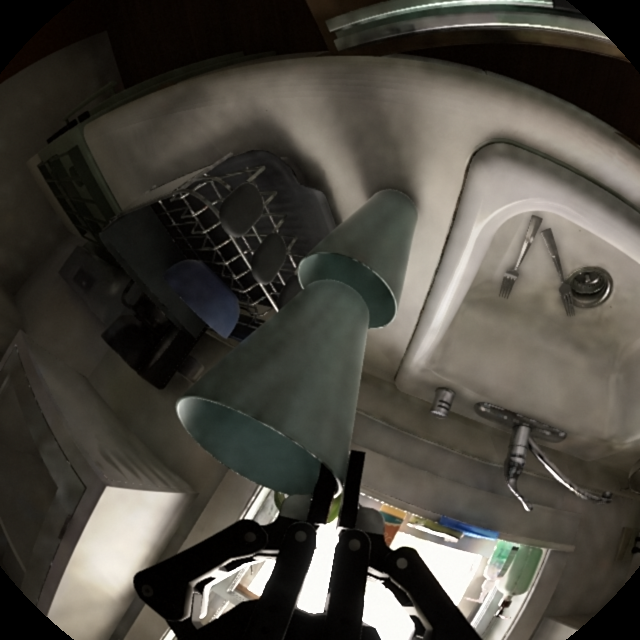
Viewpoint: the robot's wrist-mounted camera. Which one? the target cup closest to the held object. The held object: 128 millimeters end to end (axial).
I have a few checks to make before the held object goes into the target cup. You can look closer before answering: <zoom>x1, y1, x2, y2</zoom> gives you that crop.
<zoom>180, 260, 560, 640</zoom>
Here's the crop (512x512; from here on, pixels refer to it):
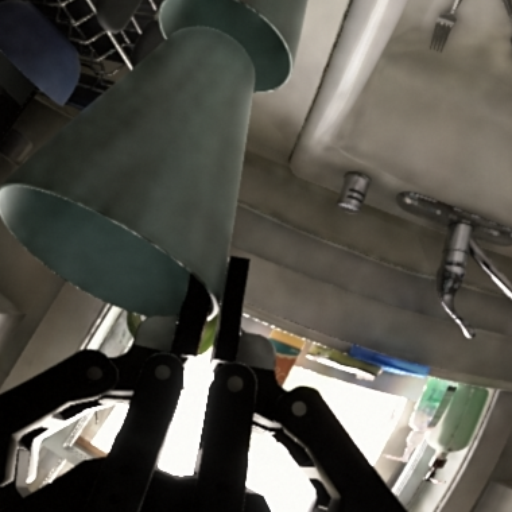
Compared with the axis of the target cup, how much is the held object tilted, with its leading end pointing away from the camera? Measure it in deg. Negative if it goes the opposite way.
22
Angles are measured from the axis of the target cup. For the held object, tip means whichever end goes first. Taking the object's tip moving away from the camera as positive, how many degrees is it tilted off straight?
22°
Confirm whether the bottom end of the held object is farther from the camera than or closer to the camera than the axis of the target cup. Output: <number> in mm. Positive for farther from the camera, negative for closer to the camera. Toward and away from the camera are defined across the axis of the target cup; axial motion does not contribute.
-0.5
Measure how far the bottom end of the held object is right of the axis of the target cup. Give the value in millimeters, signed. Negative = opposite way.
-1.2
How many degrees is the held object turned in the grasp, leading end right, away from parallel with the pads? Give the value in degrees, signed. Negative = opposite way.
8
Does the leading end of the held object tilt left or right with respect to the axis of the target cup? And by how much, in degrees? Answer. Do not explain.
left, 1 deg
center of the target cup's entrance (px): (222, 46)
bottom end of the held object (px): (206, 68)
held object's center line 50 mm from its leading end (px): (174, 125)
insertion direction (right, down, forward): [0.47, -0.76, 0.46]
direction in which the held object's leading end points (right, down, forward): [0.34, -0.56, 0.75]
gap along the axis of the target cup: 19.3 mm
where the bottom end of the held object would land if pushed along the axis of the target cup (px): (220, 44)
